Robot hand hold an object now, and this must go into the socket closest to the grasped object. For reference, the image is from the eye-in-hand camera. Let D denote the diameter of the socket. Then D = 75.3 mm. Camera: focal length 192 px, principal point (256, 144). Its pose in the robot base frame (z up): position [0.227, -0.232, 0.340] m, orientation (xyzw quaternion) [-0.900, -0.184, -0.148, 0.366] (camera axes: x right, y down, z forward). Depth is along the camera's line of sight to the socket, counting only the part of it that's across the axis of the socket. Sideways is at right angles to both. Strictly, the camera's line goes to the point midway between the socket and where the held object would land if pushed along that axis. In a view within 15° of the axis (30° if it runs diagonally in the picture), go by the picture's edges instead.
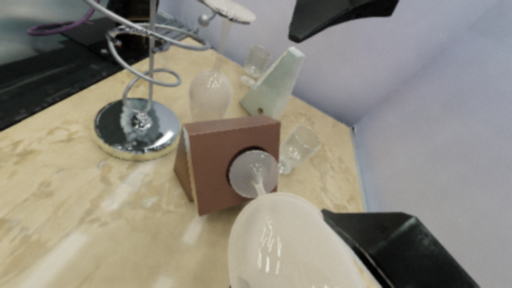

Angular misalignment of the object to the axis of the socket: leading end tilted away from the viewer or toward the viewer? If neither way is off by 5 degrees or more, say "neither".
Away

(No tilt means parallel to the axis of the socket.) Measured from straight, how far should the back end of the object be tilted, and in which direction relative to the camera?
18°, away from the camera

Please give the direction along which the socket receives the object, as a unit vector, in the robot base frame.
[-0.44, 0.71, -0.55]

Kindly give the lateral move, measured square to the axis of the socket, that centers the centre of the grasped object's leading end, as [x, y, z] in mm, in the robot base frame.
[0.0, 0.0, 0.0]

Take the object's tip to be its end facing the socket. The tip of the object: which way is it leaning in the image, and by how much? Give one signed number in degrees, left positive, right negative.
-9°

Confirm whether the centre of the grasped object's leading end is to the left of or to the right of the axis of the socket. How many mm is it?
0.0 mm
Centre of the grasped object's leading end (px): (254, 174)
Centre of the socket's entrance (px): (250, 169)
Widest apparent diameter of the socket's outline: 51 px
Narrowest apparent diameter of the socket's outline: 40 px
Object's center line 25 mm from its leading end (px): (257, 181)
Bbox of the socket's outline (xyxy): [226, 146, 271, 191]
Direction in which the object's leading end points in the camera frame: [-0.15, -0.23, 0.96]
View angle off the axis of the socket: 38 degrees
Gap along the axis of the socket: 15.2 mm
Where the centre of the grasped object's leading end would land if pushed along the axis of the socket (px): (250, 169)
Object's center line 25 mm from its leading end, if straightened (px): (263, 183)
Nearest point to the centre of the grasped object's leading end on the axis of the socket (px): (254, 174)
